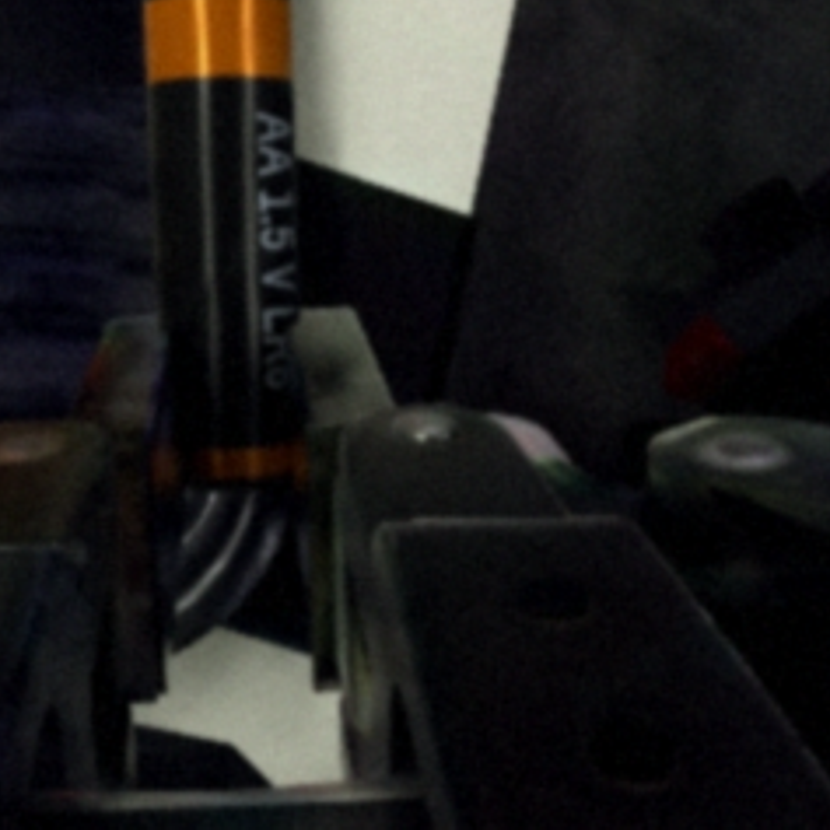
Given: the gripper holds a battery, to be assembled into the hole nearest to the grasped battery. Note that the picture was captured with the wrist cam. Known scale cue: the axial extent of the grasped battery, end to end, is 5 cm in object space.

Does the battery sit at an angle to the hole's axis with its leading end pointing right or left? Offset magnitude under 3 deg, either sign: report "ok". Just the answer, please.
Right
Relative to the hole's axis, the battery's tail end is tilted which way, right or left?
Left
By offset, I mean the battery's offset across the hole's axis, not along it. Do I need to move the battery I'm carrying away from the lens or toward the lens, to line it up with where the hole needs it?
I need to move it toward the lens.
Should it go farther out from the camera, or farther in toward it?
Farther in toward the camera, 2 mm.
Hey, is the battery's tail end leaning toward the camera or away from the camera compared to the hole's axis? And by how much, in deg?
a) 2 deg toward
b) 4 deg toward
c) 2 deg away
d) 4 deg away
c
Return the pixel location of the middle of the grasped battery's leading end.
x=234, y=490
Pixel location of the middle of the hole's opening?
x=173, y=795
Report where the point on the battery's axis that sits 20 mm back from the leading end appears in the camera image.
x=230, y=293
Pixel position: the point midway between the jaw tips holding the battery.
x=230, y=407
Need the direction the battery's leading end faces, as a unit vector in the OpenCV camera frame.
[0.02, 1.00, 0.09]
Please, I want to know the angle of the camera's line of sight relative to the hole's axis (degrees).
59
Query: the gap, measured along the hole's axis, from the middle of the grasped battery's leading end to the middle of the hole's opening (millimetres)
33
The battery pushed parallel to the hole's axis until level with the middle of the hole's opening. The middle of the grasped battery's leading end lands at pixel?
x=154, y=779
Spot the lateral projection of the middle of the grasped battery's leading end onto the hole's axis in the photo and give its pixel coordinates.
x=256, y=502
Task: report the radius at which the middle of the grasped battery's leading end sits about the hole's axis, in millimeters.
3
